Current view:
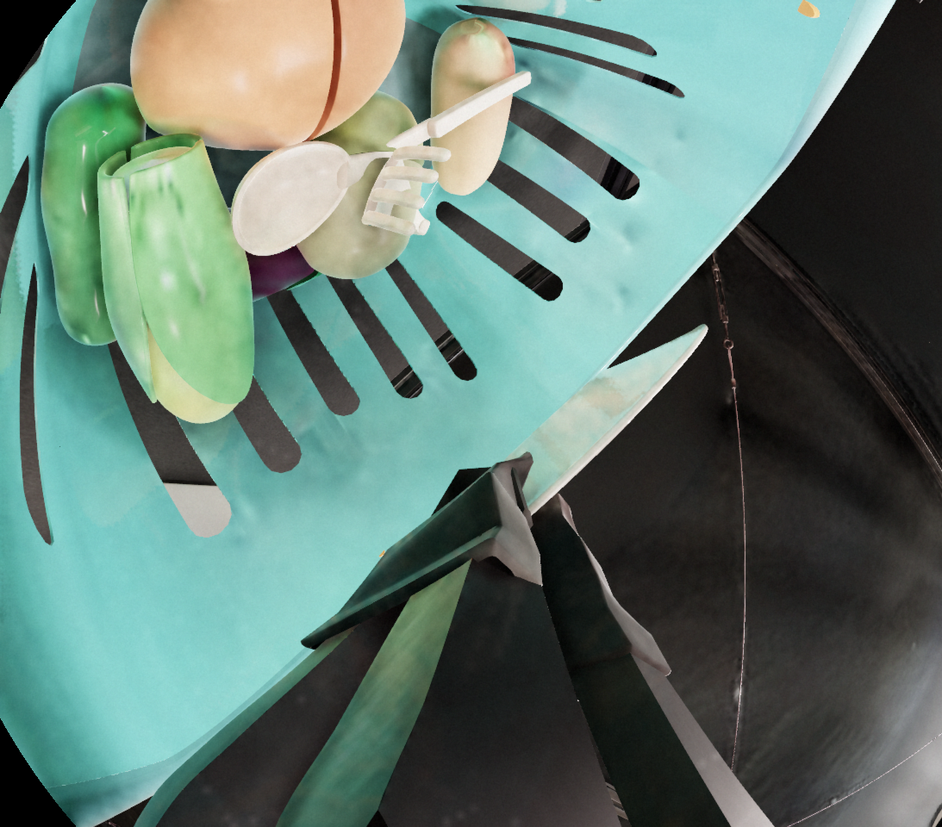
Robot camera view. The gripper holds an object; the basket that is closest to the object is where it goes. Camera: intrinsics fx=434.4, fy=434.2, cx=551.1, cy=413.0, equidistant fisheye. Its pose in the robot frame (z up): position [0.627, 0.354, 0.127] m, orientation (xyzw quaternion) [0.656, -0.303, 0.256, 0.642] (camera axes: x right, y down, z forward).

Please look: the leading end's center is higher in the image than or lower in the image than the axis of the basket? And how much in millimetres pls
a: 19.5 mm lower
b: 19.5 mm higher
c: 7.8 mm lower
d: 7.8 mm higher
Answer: a
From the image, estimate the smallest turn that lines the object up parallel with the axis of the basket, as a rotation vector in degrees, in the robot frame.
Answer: [0, 3, 0]
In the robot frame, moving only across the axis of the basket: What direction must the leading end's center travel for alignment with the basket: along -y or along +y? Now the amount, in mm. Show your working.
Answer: Move toward the bottom of the picture ≈ -19.5 mm, along [-1.00, 0.03, 0.00]
Move to the far side ≈ -7.6 mm, along [-0.03, -1.00, 0.00]
y: -19.5 × 0.03 + -7.6 × -1.0 = 7.0 mm
Answer: +y, 7.0 mm
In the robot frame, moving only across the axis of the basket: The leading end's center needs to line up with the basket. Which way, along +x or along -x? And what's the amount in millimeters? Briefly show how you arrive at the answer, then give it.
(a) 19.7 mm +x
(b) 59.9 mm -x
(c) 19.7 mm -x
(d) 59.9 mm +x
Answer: Move toward the bottom of the picture ≈ -19.5 mm, along [-1.00, 0.03, 0.00]
Move to the far side ≈ -7.6 mm, along [-0.03, -1.00, 0.00]
x: -19.5 × -1.0 + -7.6 × -0.03 = 19.7 mm
Answer: a
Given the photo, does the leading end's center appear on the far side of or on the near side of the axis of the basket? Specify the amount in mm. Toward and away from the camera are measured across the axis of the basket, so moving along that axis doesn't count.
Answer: far side, 7.6 mm
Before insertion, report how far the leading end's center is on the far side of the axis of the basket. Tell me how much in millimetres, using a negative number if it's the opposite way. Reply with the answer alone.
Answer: +7.6
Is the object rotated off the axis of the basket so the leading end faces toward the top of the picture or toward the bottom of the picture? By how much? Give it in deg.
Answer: up, 3 deg
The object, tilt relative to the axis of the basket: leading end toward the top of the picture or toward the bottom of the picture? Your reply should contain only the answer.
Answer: up
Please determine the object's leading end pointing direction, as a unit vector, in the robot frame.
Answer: [0.06, 0.00, -1.00]
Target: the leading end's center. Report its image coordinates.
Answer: (533, 437)
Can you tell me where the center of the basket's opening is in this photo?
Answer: (566, 357)
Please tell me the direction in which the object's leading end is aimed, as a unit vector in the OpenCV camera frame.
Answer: [-0.68, -0.73, 0.04]
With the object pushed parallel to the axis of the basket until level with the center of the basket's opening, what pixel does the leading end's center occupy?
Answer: (514, 418)
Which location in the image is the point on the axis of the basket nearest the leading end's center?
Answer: (588, 377)
